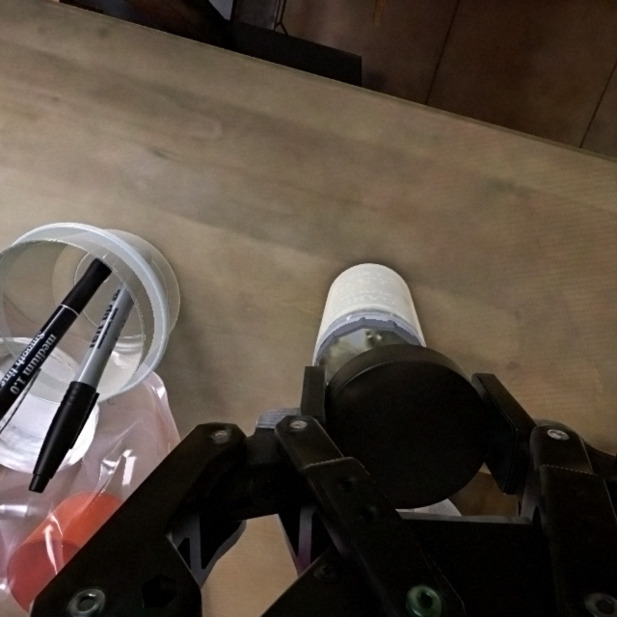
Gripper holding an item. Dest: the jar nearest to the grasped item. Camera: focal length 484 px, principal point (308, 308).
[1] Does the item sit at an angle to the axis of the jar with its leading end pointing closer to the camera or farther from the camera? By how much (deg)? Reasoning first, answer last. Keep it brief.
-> If it were straight, the item would be seen about 30° from end-on
It's seen about 30° from end-on
Its tail end leans 30 - 30 = 0°
Answer: 0°
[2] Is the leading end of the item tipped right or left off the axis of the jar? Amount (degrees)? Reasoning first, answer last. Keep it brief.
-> Leading end at (398, 416)
10 mm back along its center line: (404, 432)
If it were straight, that would be at (401, 433)
The difference has a component of 2.5 px right
At about 3.28 px/mm, that's 2.5 / 3.28 = 0.8 mm
Its tail end leans asin(0.8 / 10) = 5° that way, so its leading end points left
Answer: 5° left
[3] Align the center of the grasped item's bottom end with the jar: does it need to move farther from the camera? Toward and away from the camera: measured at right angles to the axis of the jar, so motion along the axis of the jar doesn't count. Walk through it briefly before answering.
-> Leading end at (398, 416), jar at (371, 380)
Gap along the axis ≈ 32.2 mm
Pushed straight on, it lands at (391, 375)
Its miss has a component of 2.5 px closer to the camera
Scale that way ≈ 2.33 px/mm
Offset = 2.5 / 2.33 = 1.1 mm
Answer: yes
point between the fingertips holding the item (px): (393, 392)
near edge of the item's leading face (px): (389, 342)
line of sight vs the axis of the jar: 25°
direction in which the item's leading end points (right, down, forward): [0.02, -0.28, 0.96]
